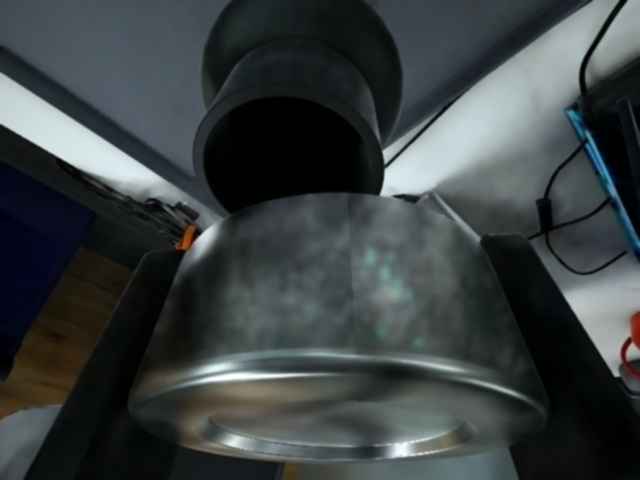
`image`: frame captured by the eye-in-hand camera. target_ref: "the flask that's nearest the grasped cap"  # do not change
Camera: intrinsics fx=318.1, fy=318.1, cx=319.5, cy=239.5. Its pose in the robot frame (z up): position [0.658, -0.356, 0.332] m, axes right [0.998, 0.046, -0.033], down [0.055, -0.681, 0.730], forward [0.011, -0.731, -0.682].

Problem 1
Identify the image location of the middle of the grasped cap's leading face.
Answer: [333, 304]
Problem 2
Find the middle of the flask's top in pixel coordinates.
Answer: [289, 180]
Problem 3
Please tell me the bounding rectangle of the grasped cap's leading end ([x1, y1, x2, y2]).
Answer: [180, 190, 492, 360]
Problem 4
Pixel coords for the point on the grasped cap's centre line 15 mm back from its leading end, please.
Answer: [333, 384]
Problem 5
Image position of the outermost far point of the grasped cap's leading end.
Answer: [320, 359]
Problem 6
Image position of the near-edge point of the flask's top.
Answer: [290, 81]
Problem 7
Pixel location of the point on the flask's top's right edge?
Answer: [383, 189]
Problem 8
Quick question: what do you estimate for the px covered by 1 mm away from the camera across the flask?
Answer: 3.1
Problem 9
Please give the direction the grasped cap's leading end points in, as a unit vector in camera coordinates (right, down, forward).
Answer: [0.02, -0.75, 0.66]
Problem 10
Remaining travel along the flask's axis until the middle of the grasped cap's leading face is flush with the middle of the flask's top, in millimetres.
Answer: 34.4 mm
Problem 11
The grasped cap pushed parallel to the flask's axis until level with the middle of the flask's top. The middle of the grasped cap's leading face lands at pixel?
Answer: [333, 193]
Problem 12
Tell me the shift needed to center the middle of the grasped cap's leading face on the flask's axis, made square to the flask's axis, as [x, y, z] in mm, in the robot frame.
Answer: [-11.9, 3.2, 0.0]
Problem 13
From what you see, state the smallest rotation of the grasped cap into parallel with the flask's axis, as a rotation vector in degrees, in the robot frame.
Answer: [-1, -1, 0]
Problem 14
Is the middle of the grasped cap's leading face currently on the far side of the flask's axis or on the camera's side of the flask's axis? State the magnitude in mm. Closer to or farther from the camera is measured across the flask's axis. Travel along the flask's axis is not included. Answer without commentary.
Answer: 2.7 mm to the far side
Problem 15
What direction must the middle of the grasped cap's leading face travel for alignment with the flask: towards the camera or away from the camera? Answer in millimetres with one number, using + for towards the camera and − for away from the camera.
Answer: 2.7
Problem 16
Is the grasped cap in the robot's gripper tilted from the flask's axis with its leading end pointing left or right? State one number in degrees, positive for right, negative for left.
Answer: -1
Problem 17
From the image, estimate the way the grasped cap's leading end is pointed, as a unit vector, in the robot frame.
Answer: [-0.01, 0.02, -1.00]
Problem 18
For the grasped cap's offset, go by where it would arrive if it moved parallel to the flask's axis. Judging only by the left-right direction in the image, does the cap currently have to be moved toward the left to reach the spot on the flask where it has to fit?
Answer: Yes
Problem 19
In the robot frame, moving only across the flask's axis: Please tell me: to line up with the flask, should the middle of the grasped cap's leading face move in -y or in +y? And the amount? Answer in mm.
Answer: 3.2 mm +y
